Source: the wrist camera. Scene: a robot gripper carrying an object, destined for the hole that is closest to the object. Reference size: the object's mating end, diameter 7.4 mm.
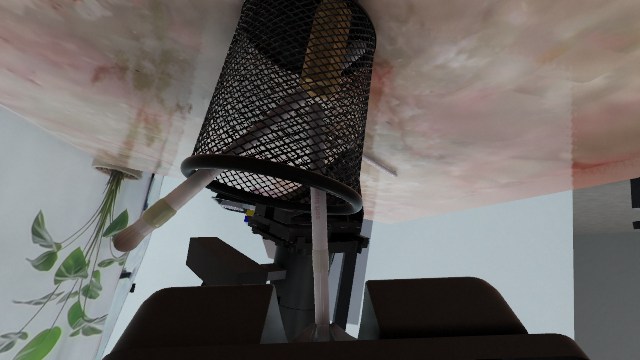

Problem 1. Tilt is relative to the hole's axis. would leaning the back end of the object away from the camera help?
no
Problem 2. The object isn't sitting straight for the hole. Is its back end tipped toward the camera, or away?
Away
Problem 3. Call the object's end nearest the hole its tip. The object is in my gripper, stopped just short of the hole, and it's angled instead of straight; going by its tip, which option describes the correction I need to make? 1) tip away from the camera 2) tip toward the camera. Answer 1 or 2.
1
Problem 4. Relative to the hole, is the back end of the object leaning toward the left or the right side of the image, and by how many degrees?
Toward the right side, 14 degrees
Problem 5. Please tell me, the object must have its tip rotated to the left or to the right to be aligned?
To the right.
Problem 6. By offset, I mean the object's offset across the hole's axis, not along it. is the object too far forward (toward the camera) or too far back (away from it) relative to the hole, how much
too far back, 1.7 mm
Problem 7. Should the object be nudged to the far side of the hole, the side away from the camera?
No
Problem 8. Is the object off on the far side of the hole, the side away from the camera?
Yes
